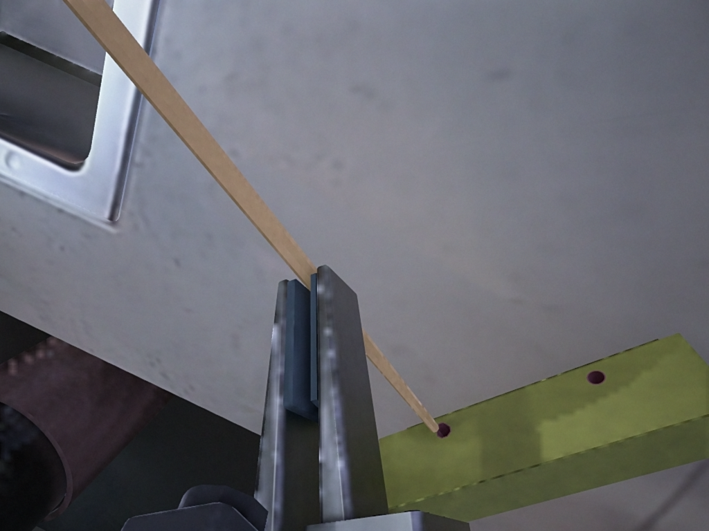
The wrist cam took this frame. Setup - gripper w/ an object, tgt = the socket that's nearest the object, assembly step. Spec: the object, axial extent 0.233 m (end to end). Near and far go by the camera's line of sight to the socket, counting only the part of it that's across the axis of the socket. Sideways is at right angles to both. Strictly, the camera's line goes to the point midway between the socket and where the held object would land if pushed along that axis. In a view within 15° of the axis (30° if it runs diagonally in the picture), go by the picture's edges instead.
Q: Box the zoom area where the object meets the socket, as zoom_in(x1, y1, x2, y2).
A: zoom_in(380, 370, 480, 470)
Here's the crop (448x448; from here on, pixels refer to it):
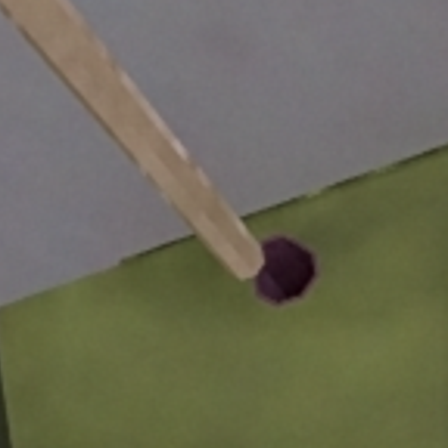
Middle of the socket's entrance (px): (284, 267)
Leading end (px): (244, 256)
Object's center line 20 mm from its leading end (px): (175, 171)
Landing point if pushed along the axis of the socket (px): (270, 287)
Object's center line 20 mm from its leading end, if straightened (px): (160, 153)
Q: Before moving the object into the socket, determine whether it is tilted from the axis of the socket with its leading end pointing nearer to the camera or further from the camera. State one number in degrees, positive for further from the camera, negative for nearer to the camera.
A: +8.9
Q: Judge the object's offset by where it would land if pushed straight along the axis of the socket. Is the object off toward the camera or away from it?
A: toward
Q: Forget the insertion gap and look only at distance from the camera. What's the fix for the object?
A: Move it away from the camera.
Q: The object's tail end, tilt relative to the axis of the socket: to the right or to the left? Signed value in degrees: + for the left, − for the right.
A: 0.0
